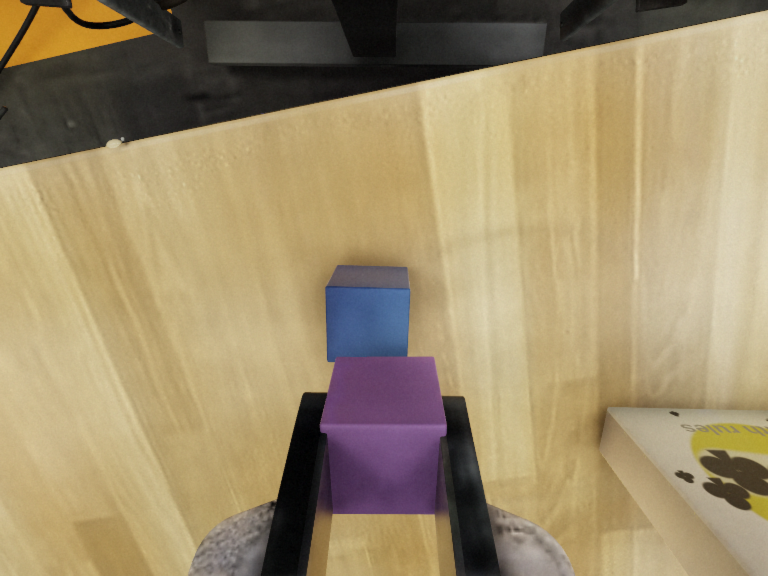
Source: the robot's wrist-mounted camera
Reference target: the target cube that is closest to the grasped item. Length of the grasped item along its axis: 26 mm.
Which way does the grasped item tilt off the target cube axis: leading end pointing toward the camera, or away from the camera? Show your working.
If it were straight, the grasped item would be seen about 34° from end-on
It's seen about 38° from end-on
Its back end leans 38 - 34 = 4° away from the camera, so its leading end points toward the camera
=> Toward

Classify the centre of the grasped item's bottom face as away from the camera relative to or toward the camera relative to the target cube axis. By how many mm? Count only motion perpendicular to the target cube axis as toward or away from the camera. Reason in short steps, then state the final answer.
Leading end at (385, 395), target cube at (367, 327)
Gap along the axis ≈ 18.7 mm
Pushed straight on, it lands at (386, 361)
Its miss has a component of 32.6 px away from the camera
Scale that way ≈ 2.9 px/mm
Offset = 32.6 / 2.9 = 11.2 mm
=> 11.2 mm away

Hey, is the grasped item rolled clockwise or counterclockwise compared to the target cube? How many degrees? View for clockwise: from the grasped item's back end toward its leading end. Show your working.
Across its leading end, its midline runs from (338, 395) to (432, 395)
Matched to the target cube, that would run from (338, 394) to (432, 397)
So it's rolled about 2° counterclockwise
=> 2° counterclockwise

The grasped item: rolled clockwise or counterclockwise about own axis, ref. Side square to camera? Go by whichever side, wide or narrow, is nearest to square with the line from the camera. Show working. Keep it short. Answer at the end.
Across its leading end, its midline runs from (338, 395) to (432, 395)
Square to the camera, that would run from (338, 394) to (432, 397)
So it's rolled about 2° counterclockwise
=> Counterclockwise
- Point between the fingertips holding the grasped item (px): (384, 421)
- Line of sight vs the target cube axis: 24°
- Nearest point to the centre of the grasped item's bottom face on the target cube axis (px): (362, 356)
